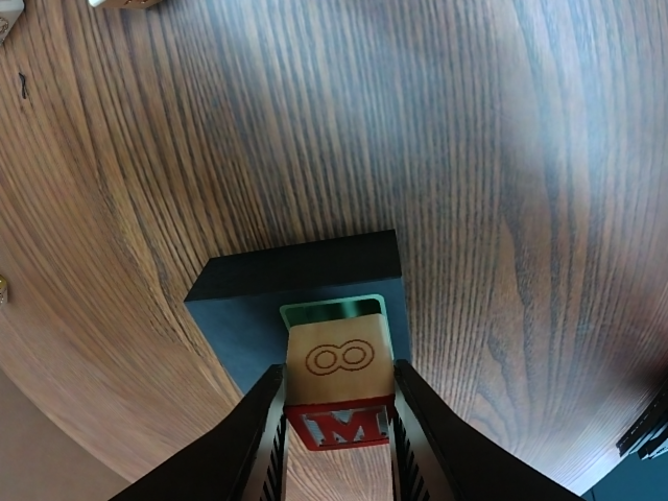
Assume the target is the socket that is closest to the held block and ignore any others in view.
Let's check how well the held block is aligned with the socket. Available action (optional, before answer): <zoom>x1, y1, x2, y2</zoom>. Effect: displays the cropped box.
<zoom>240, 230, 450, 440</zoom>
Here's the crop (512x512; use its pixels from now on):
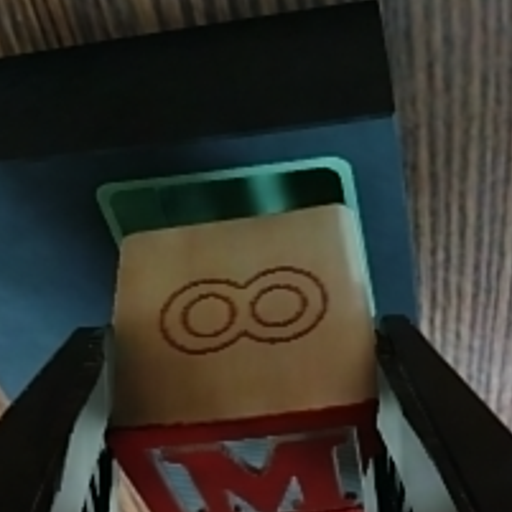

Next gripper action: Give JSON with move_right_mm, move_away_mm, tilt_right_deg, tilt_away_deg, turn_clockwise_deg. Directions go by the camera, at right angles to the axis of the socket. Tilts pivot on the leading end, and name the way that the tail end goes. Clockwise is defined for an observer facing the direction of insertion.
{"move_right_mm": -1.7, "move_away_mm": 1.6, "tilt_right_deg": -5, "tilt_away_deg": 0, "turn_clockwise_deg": -2}

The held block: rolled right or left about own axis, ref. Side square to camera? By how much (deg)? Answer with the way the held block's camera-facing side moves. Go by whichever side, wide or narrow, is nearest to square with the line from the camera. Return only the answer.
8 degrees left

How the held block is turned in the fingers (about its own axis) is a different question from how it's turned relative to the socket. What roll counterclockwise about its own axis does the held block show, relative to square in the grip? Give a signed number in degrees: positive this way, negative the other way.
11

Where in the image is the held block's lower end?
(253, 290)

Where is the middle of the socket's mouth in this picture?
(243, 260)

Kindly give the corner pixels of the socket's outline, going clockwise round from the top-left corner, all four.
(104, 192), (338, 164), (366, 316), (166, 334)

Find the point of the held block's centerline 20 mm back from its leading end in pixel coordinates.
(258, 412)

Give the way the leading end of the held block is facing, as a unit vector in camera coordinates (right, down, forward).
[-0.02, -0.55, 0.84]

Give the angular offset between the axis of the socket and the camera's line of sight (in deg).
48

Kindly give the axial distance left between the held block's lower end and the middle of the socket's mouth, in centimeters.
0.71

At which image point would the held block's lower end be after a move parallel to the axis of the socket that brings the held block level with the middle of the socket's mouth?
(255, 253)

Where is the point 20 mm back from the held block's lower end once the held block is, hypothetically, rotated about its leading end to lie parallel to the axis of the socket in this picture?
(244, 411)
